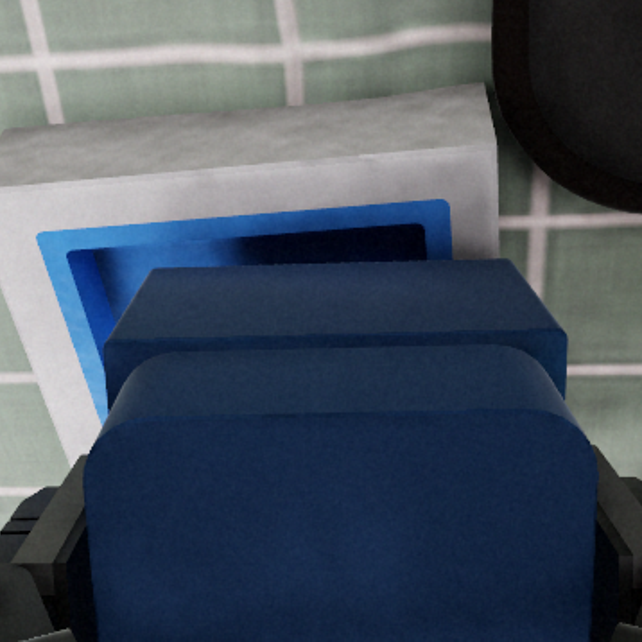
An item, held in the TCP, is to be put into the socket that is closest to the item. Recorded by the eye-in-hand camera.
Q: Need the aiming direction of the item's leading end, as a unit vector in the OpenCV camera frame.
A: [0.03, -0.25, 0.97]

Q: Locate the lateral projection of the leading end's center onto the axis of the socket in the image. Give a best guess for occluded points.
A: (260,426)

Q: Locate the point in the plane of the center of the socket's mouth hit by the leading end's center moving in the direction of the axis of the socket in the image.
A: (336,378)

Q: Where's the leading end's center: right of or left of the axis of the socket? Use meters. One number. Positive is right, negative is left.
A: 0.0134

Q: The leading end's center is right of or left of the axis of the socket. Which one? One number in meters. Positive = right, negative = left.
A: 0.0134

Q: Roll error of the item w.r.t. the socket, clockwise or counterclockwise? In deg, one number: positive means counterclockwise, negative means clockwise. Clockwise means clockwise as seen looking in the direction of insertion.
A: -5.1

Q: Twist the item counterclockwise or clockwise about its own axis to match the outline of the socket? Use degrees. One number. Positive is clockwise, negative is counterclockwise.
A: -5.1

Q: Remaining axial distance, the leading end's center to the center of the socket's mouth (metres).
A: 0.0142 m

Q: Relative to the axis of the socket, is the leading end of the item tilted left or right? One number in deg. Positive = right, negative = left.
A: -1.1

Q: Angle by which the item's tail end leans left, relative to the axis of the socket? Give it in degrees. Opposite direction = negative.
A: -1.1

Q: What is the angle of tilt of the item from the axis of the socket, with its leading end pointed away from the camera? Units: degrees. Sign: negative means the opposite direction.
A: 20.6

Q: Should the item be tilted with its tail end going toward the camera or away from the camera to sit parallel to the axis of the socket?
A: away
